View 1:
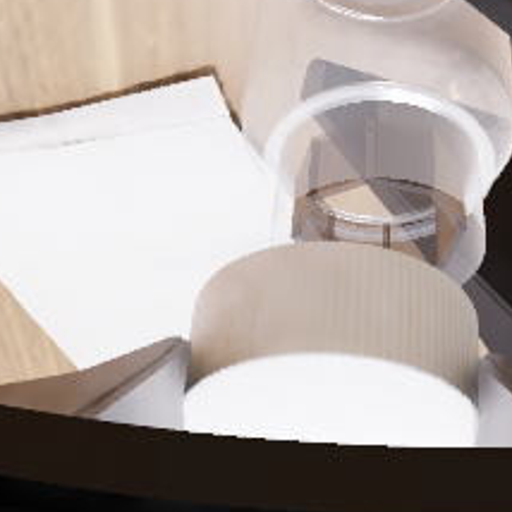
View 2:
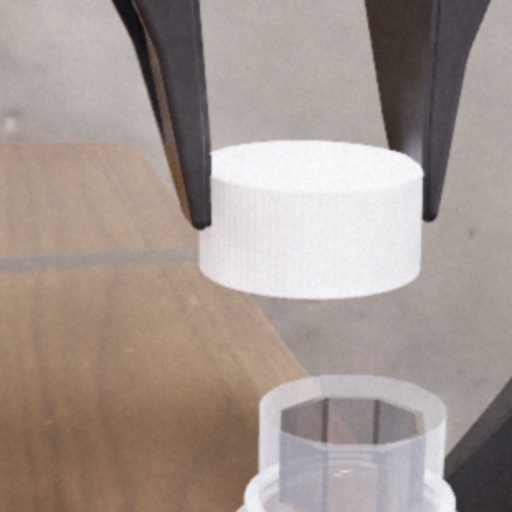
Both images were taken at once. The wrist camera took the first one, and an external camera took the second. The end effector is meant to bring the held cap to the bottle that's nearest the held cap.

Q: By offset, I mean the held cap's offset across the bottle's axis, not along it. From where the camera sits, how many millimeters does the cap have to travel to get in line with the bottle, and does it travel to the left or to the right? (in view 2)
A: 7.6 mm, to the right

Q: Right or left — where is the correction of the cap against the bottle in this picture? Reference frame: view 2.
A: Right

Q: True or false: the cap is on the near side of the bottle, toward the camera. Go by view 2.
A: False

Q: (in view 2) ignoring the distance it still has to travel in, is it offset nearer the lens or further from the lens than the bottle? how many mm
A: further from the lens, 7.3 mm
